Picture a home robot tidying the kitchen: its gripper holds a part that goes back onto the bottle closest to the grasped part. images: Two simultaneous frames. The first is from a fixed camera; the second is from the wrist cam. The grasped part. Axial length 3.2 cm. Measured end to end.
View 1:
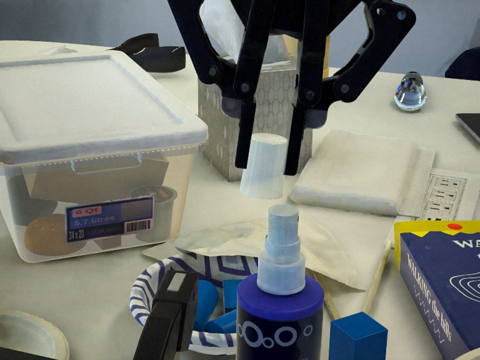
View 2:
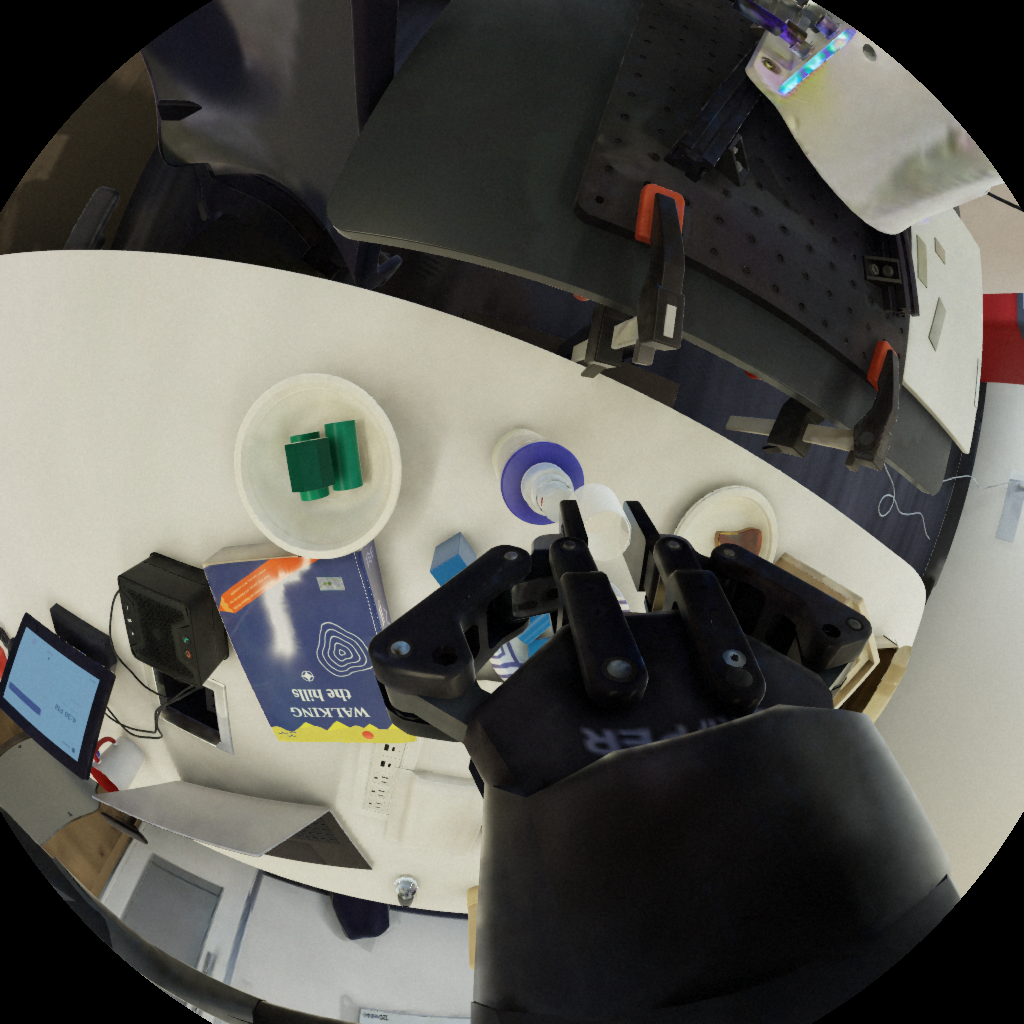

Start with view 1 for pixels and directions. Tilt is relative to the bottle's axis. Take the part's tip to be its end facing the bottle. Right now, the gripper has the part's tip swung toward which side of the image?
Left
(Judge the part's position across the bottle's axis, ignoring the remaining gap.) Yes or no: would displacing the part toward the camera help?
No
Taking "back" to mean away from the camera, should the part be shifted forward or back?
back
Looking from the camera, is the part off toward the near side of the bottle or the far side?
Near side
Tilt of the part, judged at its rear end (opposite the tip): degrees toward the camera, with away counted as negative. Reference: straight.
-5°
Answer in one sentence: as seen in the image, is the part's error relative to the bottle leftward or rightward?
Its error is leftward.
